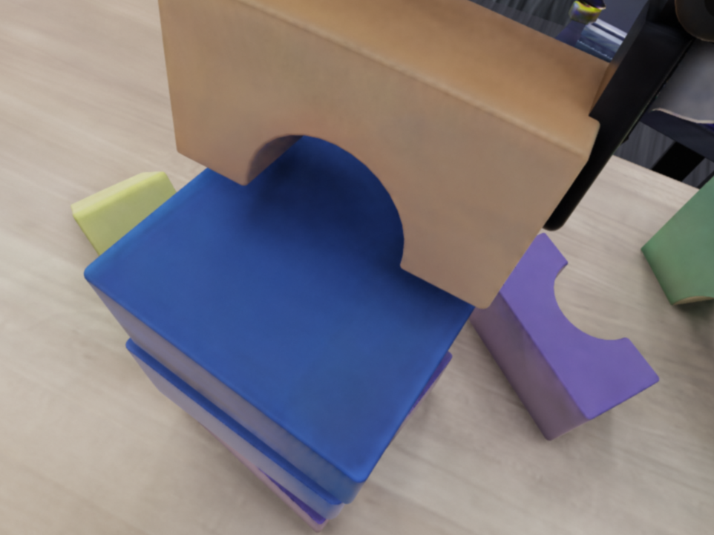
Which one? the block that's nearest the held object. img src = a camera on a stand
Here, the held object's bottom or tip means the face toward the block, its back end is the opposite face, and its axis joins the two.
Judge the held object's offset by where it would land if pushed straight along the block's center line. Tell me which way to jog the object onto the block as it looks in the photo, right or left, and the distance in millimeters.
Left, 8.8 millimeters
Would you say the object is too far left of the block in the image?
No
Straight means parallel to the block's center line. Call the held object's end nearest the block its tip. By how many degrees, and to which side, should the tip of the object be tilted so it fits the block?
5° to the right
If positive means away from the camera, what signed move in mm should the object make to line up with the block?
-11.9 mm
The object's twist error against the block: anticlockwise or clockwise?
The twist error is anticlockwise.
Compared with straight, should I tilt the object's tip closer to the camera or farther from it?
Farther from the camera.
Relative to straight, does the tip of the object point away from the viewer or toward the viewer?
toward
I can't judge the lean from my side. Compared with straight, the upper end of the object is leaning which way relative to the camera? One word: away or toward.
away
